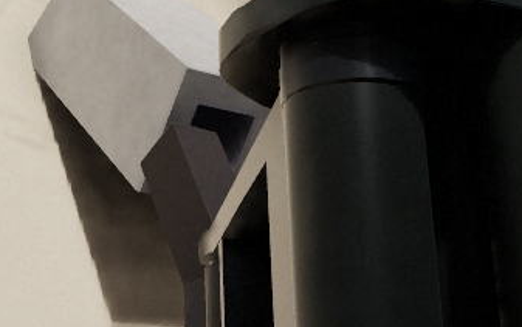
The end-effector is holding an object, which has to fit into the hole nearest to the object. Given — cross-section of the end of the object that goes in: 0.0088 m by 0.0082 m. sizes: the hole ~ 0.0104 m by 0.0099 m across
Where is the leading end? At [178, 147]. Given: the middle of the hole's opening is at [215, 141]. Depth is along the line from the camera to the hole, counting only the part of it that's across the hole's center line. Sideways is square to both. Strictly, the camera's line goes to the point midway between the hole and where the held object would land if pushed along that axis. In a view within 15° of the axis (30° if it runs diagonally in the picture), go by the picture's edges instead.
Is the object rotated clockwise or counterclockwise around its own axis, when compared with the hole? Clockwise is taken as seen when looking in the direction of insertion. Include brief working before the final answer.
Across its leading end, its midline runs from [161, 167] to [194, 125]
Matched to the hole, that would run from [164, 168] to [192, 125]
So it's rolled about 4° clockwise
Answer: Clockwise
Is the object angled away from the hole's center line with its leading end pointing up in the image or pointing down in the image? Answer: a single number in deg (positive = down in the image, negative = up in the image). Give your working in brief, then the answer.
Leading end at [178, 147]
10 mm back along its center line: [197, 198]
If it were straight, that would be at [207, 176]
The difference has a component of 22.3 px down in the image
At about 7.48 px/mm, that's 22.3 / 7.48 = 3.0 mm
Its rear end leans asin(3.0 / 10) = 17° that way, so its leading end points up in the image
Answer: -17
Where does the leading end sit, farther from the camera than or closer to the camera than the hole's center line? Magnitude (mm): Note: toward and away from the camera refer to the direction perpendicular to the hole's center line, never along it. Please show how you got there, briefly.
Leading end at [178, 147], hole at [215, 141]
Gap along the axis ≈ 2.7 mm
Pushed straight in, it lands at [170, 139]
Its miss has a component of 31.9 px closer to the camera
Scale that way ≈ 5.7 px/mm
Offset = 31.9 / 5.7 = 5.6 mm
Answer: 5.6 mm closer
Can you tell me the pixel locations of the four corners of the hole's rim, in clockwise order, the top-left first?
[198, 103], [255, 116], [230, 177], [173, 167]
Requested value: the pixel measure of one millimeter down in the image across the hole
6.8
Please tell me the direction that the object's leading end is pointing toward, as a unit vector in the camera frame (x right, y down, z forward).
[-0.43, -0.70, 0.57]
